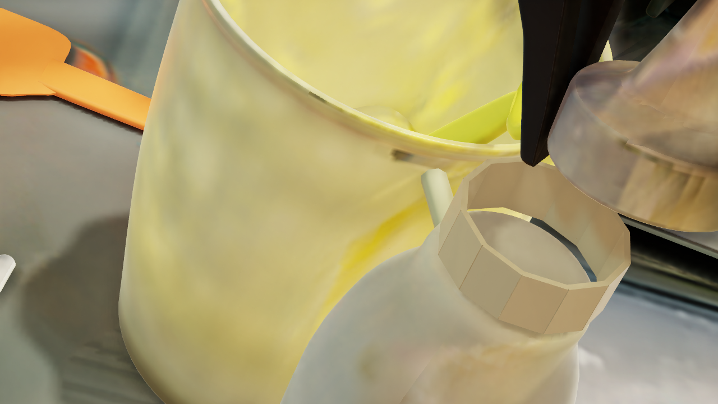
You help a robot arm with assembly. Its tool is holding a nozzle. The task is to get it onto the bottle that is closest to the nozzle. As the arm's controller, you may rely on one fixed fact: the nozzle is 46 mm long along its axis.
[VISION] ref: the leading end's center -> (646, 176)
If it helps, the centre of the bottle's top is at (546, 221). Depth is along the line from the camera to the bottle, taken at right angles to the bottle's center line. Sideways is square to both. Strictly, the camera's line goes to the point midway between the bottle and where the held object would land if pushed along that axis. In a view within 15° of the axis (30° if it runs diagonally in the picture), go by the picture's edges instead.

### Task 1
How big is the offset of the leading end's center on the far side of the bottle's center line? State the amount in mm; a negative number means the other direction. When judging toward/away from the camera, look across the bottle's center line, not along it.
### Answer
11.2

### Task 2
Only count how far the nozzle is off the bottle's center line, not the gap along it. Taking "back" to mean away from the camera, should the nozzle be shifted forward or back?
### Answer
forward

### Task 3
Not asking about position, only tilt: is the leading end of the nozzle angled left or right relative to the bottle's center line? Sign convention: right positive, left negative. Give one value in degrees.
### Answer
8

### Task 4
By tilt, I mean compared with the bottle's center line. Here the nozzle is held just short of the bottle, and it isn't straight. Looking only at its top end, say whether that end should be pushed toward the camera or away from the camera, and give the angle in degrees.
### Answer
Toward the camera, 6°

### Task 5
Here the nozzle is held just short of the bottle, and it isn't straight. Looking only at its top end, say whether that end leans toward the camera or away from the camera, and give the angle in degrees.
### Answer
Away from the camera, 6°

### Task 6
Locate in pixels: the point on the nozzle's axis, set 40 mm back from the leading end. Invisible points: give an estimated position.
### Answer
(710, 10)

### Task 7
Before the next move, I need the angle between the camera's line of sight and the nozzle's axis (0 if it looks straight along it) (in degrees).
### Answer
61 deg

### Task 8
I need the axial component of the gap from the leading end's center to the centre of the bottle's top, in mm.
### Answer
14.6 mm

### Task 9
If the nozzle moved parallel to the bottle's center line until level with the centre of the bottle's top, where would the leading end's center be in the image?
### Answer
(618, 225)
